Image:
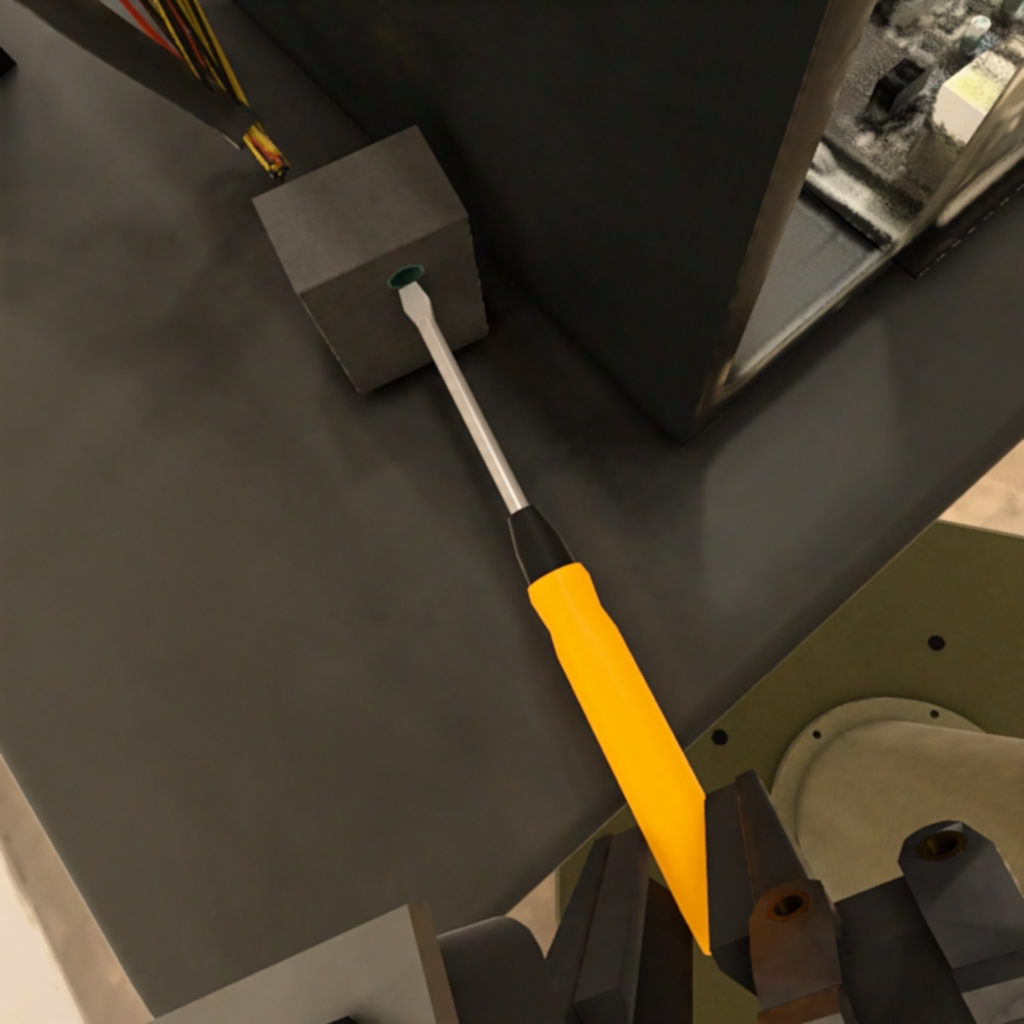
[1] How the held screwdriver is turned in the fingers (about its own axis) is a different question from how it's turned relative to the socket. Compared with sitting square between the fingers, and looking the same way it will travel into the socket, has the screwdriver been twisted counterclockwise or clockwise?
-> clockwise

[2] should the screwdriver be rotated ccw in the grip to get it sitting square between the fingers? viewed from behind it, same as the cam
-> yes

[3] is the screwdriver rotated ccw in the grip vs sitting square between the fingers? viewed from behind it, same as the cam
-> no

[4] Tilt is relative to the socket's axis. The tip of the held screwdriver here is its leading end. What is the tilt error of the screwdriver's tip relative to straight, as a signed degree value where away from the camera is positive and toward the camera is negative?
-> +2°

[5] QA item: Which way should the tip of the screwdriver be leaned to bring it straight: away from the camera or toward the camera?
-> The tip should be leaned 2° toward the camera.

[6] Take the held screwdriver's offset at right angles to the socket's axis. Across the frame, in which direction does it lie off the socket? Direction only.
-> left

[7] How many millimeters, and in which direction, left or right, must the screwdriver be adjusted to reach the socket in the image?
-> 1 mm, right

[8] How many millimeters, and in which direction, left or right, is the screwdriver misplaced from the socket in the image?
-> 1 mm, left

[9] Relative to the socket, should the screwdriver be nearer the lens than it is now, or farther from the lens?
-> Nearer
